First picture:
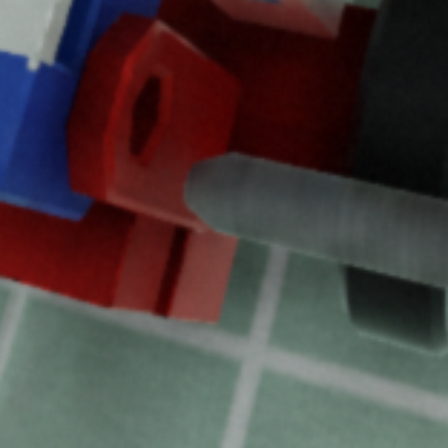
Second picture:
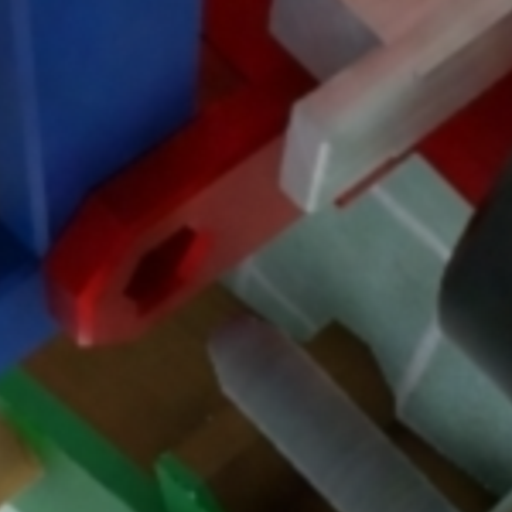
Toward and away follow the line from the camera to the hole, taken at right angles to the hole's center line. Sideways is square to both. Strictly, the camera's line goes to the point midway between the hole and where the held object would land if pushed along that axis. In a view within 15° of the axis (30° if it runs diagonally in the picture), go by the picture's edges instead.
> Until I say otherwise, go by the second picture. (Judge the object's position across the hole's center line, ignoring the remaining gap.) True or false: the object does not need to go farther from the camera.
True
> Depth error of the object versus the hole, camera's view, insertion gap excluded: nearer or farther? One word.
farther
